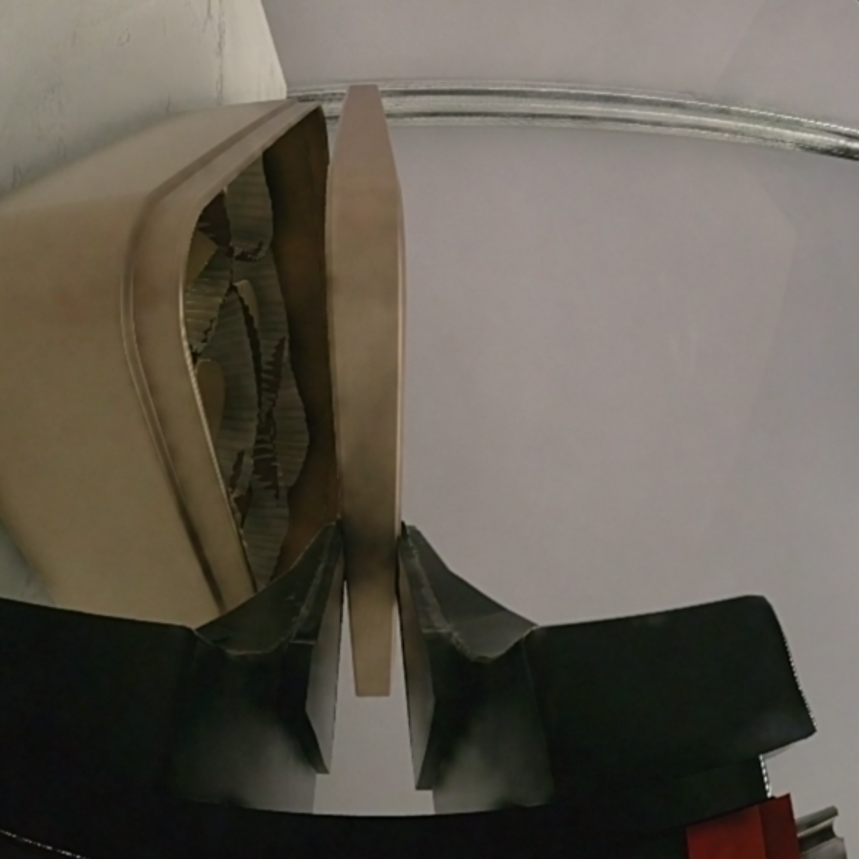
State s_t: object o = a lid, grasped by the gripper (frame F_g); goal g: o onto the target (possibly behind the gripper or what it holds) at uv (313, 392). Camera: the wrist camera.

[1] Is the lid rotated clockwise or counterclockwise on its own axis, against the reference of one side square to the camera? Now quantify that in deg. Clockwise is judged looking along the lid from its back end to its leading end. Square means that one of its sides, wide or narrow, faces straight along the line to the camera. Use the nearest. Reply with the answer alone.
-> Counterclockwise, 34°
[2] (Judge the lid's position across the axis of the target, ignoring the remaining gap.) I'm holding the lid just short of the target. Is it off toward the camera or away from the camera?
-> It's off away from the camera.
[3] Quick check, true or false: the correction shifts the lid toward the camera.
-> True
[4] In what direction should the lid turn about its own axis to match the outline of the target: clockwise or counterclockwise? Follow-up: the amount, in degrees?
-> Clockwise, 1°
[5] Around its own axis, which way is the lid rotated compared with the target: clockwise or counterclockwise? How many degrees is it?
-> Counterclockwise, 1°
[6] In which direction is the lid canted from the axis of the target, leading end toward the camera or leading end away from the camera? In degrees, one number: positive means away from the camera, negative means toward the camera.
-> -4
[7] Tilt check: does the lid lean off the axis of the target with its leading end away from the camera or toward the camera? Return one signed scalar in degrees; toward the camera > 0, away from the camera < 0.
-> 4
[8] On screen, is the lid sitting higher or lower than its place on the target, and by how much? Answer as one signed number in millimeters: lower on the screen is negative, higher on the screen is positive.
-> +8.8 mm
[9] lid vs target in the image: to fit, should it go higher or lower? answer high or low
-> low
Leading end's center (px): (351, 367)
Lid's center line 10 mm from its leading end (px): (379, 366)
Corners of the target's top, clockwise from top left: (157, 236), (324, 93), (352, 430), (311, 746)
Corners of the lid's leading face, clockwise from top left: (348, 77), (360, 409), (356, 720), (318, 194)
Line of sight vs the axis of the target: 80°
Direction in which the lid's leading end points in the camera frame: [-1.00, 0.02, 0.02]
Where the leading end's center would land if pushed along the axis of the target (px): (318, 367)
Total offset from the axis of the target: 1.33 cm
